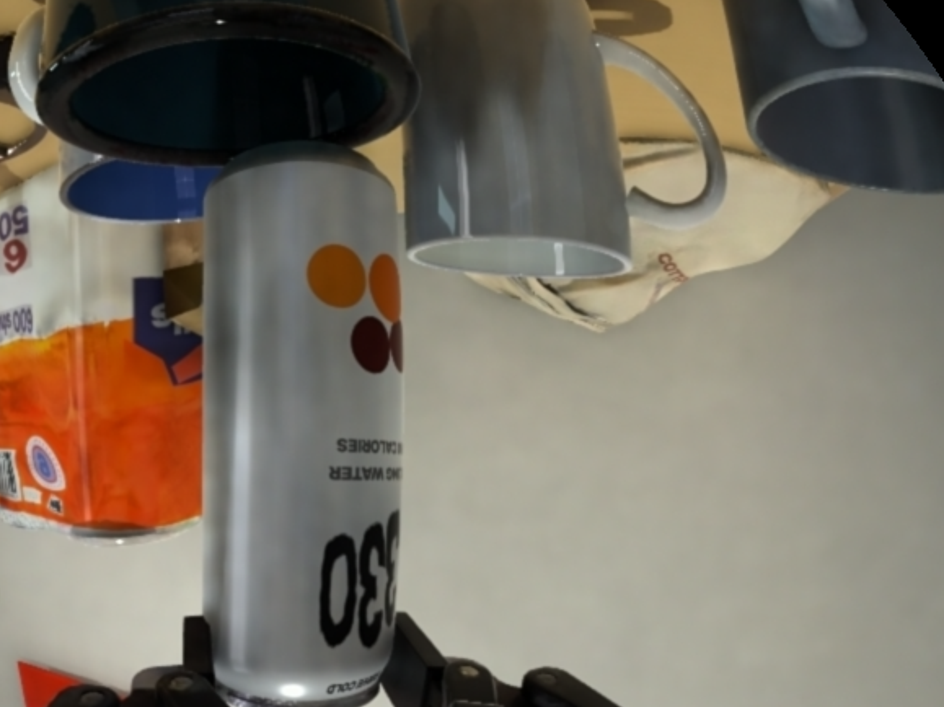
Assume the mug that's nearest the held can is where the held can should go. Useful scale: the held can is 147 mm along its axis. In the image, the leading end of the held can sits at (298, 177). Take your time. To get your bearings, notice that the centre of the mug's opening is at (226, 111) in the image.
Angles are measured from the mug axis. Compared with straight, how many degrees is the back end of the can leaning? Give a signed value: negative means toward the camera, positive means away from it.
-9°
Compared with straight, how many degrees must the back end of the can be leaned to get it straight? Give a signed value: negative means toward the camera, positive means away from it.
+9°
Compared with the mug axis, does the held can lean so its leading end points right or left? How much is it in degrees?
1° right
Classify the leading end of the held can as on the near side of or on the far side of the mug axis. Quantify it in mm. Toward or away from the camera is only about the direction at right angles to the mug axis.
11.5 mm to the far side
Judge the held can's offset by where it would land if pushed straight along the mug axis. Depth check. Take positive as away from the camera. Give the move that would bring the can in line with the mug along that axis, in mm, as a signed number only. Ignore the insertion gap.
-11.5
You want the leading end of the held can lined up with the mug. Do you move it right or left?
left
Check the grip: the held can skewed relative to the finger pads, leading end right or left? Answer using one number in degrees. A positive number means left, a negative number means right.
1
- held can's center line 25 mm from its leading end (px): (303, 254)
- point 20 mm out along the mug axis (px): (229, 174)
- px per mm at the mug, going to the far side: 1.4
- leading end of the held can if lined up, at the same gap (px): (229, 167)
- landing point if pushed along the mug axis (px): (295, 123)
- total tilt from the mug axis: 9°
